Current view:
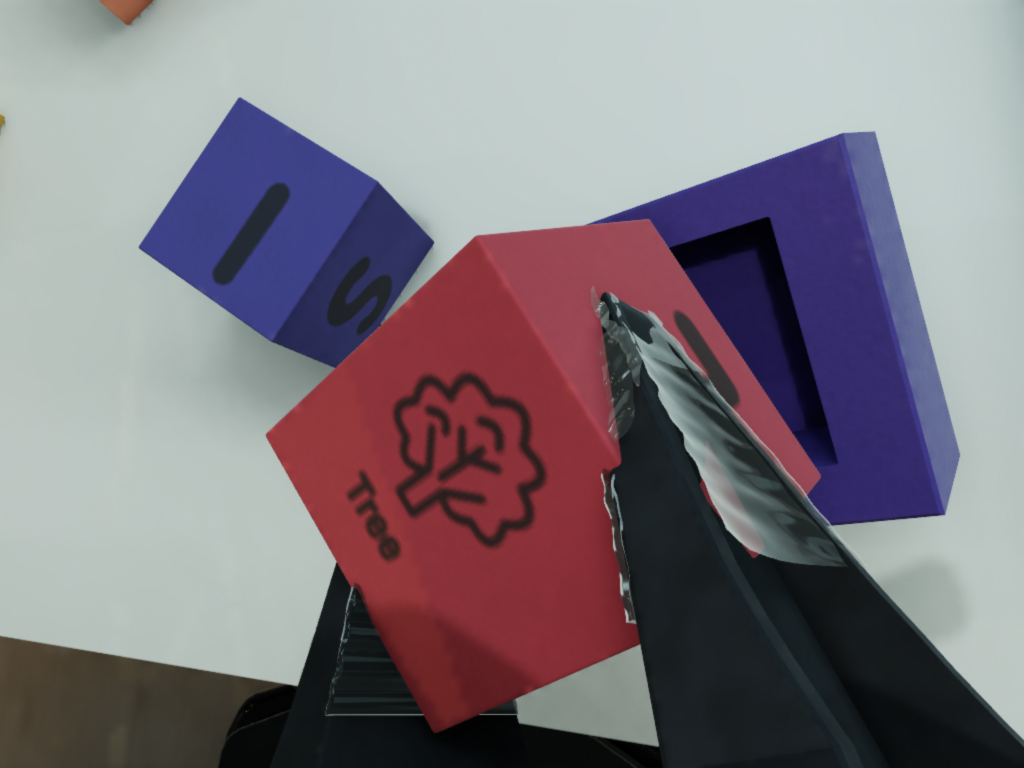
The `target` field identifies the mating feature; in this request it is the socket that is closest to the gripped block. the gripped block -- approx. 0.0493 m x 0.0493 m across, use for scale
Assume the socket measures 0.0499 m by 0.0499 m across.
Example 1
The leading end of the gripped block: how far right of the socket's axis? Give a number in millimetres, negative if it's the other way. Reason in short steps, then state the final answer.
Leading end at (620, 418), socket at (685, 368)
Gap along the axis ≈ 33.9 mm
Pushed straight in, it lands at (687, 371)
Its miss has a component of 2.6 px right
Scale that way ≈ 4.64 px/mm
Offset = 2.6 / 4.64 = 0.6 mm
Final answer: 0.6
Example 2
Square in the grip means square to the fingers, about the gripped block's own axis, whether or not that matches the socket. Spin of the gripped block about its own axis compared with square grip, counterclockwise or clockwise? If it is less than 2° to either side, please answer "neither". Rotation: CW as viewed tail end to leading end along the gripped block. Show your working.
Across its leading end, its midline runs from (545, 301) to (697, 540)
Square in the fingers, that would run from (555, 295) to (686, 544)
So it's rolled about 5° counterclockwise
Final answer: counterclockwise
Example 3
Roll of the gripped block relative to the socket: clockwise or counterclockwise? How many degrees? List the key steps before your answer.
Across its leading end, its midline runs from (545, 301) to (697, 540)
Matched to the socket, that would run from (582, 282) to (657, 551)
So it's rolled about 19° counterclockwise
Final answer: 19° counterclockwise
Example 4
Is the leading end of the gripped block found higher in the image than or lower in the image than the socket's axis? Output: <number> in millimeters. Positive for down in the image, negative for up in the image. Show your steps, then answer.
Leading end at (620, 418), socket at (685, 368)
Gap along the axis ≈ 33.9 mm
Pushed straight in, it lands at (687, 371)
Its miss has a component of 2.1 px down in the image
Scale that way ≈ 4.6 px/mm
Offset = 2.1 / 4.6 = 0.5 mm
Final answer: 0.5
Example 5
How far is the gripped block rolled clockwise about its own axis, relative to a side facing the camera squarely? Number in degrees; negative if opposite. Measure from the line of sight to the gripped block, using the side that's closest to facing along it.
-4
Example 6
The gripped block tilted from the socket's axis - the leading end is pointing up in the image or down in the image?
down
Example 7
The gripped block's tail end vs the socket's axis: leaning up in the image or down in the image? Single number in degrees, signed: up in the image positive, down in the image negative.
3
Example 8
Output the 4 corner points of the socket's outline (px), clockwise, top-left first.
(551, 285), (769, 216), (838, 464), (615, 494)
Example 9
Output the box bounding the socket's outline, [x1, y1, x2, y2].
[551, 216, 838, 494]
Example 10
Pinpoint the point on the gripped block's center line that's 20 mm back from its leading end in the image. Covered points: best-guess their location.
(564, 448)
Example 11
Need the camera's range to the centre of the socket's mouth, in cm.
17.7 cm
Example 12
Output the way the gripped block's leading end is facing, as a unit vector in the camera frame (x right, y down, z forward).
[0.54, -0.20, 0.82]
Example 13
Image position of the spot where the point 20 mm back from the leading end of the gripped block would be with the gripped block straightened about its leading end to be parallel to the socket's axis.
(566, 455)
